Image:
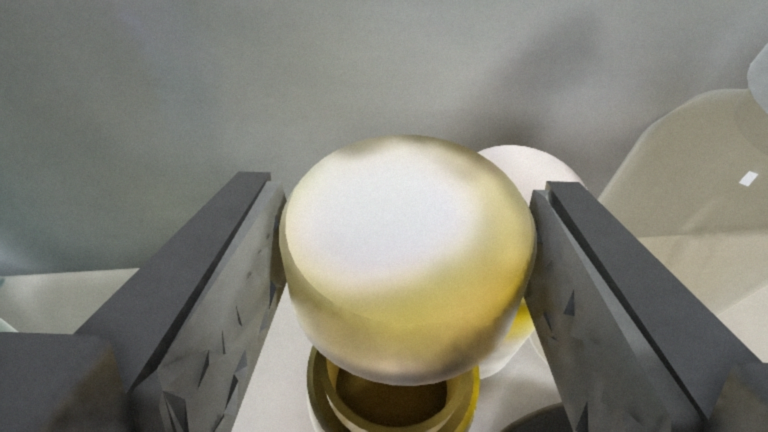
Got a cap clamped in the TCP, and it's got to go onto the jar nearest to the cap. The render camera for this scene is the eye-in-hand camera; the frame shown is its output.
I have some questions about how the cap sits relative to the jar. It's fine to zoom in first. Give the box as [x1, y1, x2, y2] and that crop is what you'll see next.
[180, 62, 550, 432]
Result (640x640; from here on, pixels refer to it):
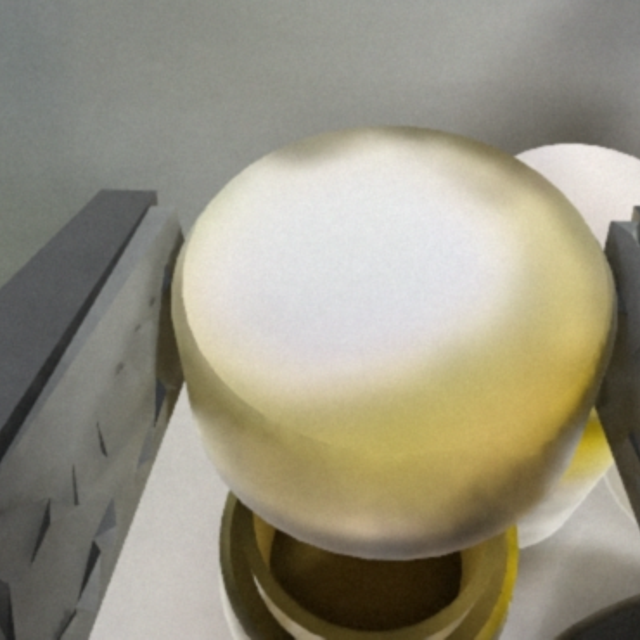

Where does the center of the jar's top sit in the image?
[372, 504]

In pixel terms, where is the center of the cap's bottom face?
[386, 376]

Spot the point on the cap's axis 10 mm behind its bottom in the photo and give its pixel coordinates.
[391, 302]

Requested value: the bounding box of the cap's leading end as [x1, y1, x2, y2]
[192, 233, 582, 568]

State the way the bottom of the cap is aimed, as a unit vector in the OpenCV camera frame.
[-0.01, 0.64, 0.76]

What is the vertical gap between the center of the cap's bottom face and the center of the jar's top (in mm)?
19.3 mm

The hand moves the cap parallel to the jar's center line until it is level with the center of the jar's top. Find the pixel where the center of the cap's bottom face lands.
[377, 456]

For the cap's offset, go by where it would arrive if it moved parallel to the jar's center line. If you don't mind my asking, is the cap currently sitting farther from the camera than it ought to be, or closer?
farther

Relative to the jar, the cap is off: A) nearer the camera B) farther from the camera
B

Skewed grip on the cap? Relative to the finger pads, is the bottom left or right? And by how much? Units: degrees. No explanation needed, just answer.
0 degrees

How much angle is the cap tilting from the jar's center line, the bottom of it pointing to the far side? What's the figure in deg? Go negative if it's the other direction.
-8

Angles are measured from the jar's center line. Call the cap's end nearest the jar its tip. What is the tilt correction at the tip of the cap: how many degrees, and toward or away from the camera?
8° away from the camera

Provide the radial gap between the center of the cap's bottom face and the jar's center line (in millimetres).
4.9 mm
